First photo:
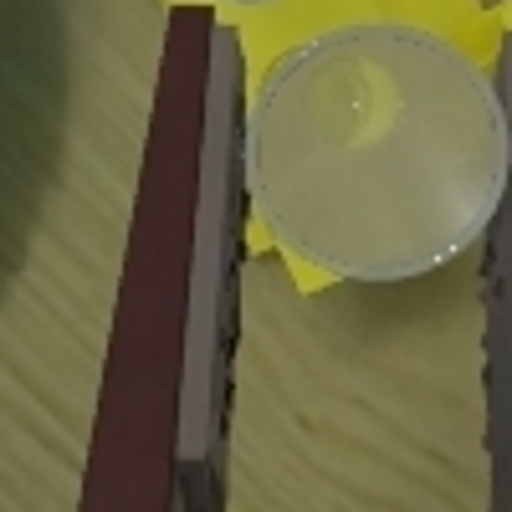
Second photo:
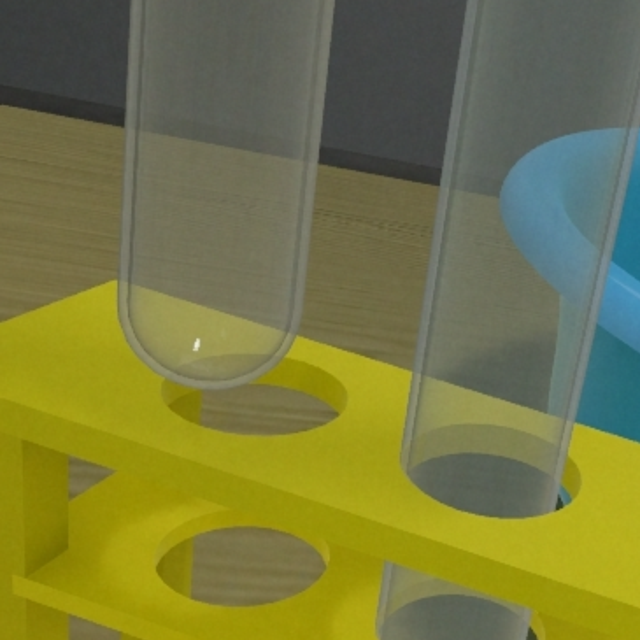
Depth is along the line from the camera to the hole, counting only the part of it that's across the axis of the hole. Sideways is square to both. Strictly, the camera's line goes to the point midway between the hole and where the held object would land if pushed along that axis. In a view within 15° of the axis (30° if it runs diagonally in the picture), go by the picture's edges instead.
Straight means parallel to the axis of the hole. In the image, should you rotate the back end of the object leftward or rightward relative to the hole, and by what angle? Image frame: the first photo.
Rightward, 4°
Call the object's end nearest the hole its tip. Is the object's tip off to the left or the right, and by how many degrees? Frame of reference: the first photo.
The right, 4°
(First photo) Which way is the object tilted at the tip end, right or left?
Right
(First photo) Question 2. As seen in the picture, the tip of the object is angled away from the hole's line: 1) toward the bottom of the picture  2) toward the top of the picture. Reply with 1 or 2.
2
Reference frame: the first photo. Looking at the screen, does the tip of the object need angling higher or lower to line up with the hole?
Lower
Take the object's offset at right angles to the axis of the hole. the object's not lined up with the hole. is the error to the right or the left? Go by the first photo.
to the right
